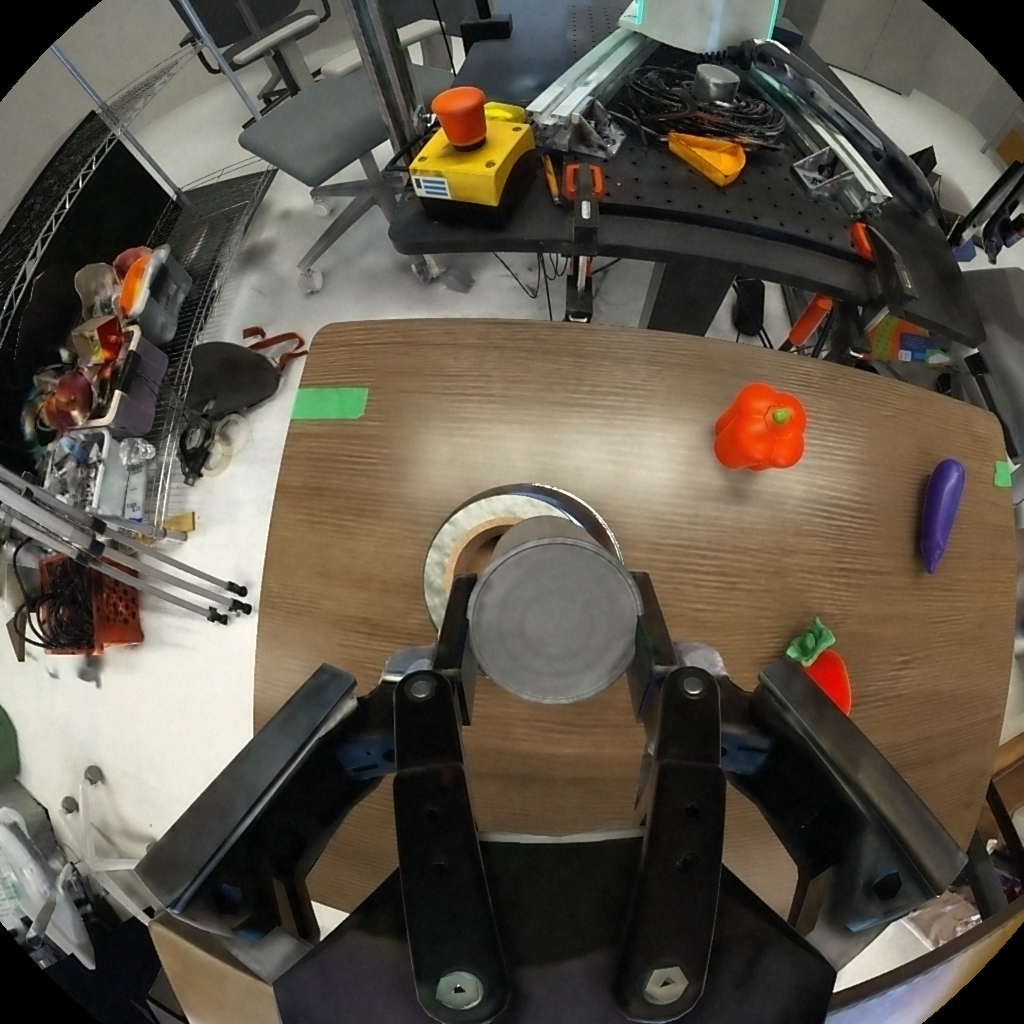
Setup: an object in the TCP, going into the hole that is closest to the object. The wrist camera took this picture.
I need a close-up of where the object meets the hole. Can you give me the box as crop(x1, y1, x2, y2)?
crop(300, 420, 660, 780)
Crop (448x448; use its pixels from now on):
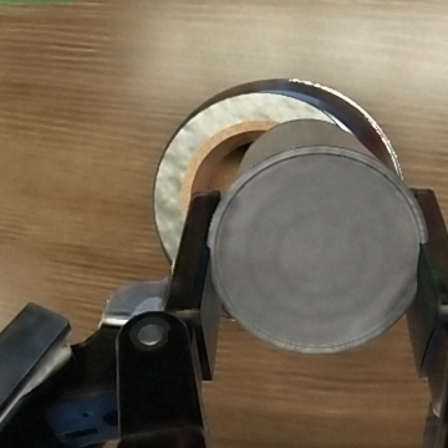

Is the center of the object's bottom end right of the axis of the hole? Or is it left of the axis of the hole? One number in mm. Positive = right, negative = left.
14.8

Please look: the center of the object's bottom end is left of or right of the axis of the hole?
right

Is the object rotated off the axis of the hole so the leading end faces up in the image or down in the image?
up

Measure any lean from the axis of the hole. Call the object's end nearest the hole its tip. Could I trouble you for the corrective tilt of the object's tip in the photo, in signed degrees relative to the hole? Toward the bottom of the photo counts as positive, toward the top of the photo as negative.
+14°

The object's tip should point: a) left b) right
b

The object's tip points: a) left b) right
a

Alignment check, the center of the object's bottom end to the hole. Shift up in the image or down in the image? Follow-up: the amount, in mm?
down, 3.0 mm
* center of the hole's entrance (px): (259, 199)
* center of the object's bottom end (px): (306, 189)
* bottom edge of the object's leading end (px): (306, 256)
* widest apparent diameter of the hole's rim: 141 px
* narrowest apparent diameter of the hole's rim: 139 px
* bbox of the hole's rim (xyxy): [190, 130, 330, 270]
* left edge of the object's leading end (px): (235, 190)
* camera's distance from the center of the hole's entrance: 17.7 cm

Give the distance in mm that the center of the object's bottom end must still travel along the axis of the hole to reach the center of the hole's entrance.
Unclear when looking along the axis: roughly 0 to 12 mm. A look from the side would settle it.
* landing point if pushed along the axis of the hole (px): (306, 190)
